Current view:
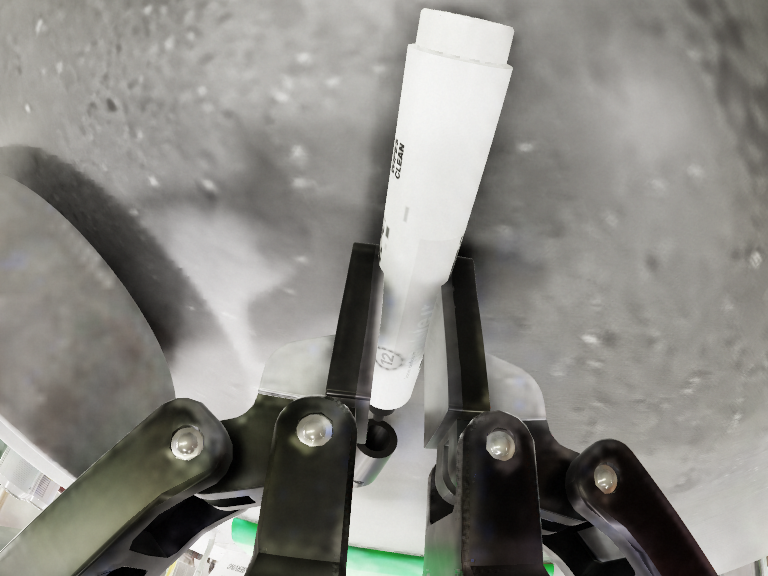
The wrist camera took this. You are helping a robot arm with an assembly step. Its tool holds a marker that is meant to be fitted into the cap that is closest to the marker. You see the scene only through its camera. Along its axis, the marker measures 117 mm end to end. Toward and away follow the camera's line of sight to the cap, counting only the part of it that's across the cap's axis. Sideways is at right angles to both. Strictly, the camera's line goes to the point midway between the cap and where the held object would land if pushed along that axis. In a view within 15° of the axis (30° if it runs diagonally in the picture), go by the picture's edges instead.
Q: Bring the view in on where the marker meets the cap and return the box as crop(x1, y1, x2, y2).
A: crop(310, 350, 440, 480)
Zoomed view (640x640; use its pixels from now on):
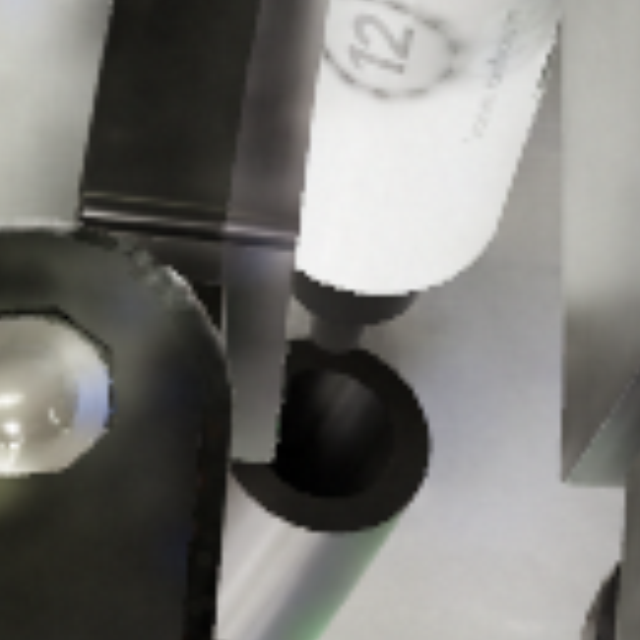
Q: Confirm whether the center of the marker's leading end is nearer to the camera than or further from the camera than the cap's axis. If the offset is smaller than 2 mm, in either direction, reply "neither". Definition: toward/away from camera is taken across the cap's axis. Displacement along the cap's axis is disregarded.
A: neither
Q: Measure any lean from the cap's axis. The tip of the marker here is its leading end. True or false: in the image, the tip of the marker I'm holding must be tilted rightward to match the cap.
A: False
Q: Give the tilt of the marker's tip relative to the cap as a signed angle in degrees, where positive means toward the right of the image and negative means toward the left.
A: +7.5°
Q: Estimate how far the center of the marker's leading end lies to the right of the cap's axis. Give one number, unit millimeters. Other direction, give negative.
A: -3
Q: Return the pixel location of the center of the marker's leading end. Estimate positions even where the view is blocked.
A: (333, 340)
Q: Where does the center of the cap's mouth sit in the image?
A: (325, 433)
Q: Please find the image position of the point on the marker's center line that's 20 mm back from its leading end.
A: (371, 188)
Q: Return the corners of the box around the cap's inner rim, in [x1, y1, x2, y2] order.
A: [254, 370, 395, 499]
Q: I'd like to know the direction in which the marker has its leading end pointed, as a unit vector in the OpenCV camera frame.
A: [-0.13, 0.73, 0.67]
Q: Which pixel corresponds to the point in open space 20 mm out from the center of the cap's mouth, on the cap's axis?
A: (404, 309)
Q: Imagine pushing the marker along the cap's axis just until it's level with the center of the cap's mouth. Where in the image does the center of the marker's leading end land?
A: (297, 402)
